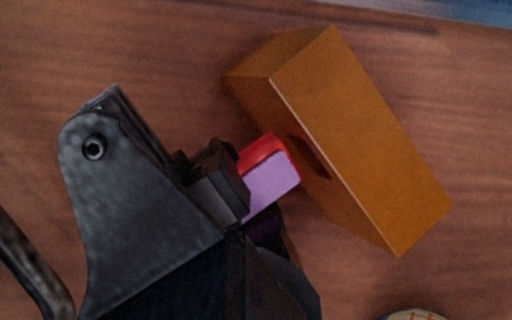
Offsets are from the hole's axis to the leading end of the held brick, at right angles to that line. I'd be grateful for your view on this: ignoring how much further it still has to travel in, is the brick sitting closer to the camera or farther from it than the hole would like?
farther

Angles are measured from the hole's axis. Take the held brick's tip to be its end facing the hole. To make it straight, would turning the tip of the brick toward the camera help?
No

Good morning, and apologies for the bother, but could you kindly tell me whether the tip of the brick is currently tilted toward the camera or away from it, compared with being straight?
Toward

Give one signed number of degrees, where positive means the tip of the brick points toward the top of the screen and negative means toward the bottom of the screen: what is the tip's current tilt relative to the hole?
-5.3

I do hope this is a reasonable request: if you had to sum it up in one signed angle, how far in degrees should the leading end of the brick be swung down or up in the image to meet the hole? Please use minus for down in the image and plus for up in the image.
+5.3°

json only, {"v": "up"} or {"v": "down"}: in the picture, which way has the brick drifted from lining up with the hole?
{"v": "up"}
